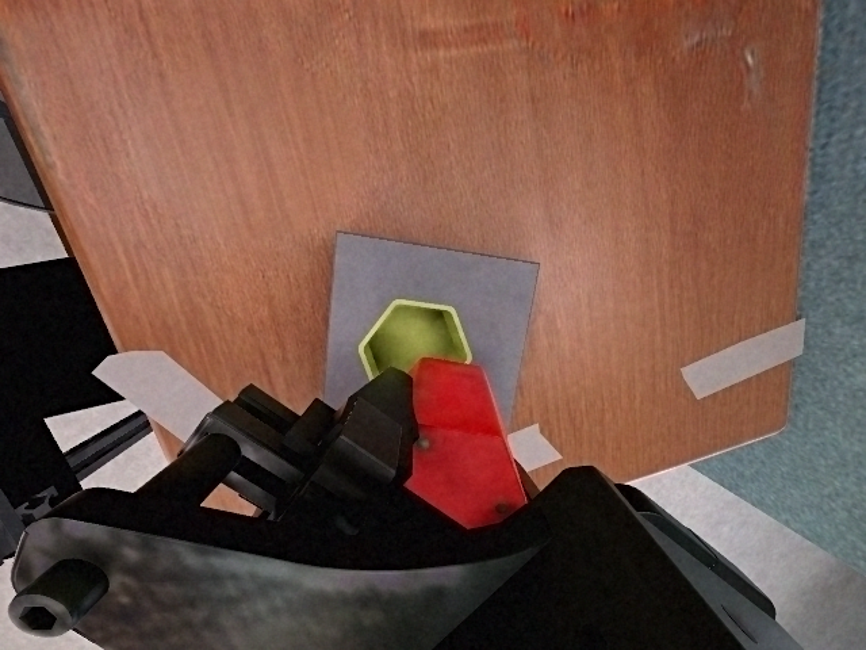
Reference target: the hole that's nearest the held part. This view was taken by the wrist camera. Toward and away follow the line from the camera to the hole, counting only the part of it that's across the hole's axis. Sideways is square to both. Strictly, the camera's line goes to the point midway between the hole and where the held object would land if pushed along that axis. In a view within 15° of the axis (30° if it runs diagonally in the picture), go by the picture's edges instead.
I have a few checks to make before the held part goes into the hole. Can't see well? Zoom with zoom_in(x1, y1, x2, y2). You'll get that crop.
zoom_in(250, 230, 540, 520)
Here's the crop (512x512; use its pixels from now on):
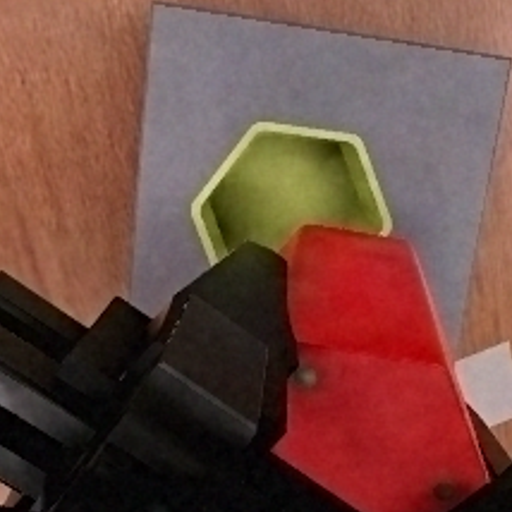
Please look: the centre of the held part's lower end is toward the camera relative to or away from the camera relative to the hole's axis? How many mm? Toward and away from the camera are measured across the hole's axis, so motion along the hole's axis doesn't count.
Away, 18.1 mm
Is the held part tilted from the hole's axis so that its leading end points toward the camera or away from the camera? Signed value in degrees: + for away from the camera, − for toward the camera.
-1.0
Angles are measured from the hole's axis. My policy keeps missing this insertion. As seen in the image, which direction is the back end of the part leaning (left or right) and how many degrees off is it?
Left, 14.1 degrees
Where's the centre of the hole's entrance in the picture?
[292, 219]
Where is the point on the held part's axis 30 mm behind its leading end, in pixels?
[335, 418]
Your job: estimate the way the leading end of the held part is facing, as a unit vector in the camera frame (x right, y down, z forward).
[0.04, -0.28, 0.96]
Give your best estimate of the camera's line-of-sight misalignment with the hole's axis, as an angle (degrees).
17.4°
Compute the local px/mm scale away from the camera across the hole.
4.0
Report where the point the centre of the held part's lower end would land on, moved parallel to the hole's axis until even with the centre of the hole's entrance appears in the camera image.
[323, 281]
